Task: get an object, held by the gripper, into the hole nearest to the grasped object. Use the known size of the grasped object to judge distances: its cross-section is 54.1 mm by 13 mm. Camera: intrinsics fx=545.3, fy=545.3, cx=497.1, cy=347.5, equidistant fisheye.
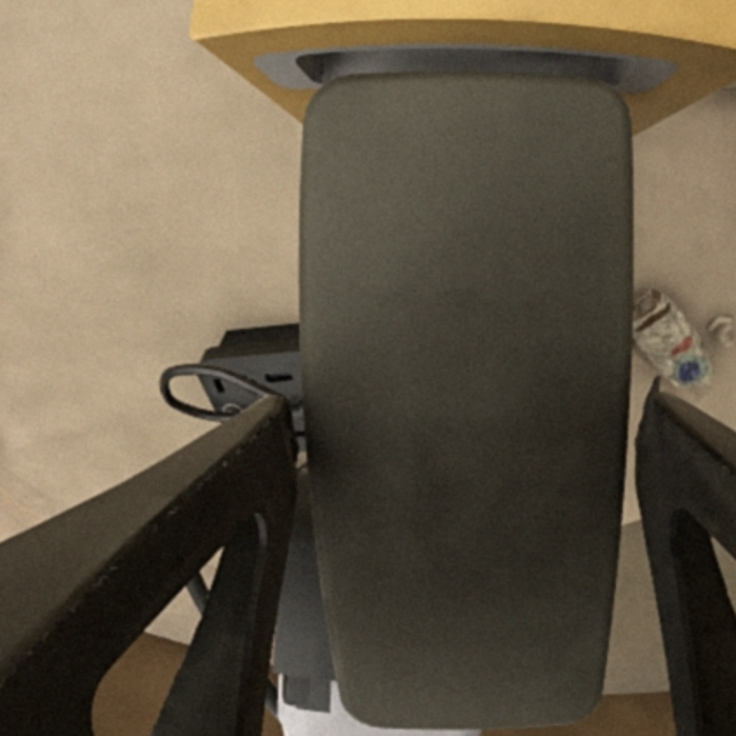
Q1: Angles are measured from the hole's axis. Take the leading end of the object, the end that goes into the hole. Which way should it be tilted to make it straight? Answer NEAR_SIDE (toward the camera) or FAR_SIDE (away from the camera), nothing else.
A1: NEAR_SIDE
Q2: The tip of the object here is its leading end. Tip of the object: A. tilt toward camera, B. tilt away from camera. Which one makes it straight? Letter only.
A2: A
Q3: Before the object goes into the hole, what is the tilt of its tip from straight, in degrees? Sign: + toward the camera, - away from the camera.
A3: -4°
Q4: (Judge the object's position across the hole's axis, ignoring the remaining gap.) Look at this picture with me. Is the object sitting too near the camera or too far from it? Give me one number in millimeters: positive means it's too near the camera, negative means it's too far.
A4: +5 mm
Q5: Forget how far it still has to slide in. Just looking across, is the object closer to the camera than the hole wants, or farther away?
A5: closer
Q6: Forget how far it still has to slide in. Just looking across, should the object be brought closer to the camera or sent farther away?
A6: farther away
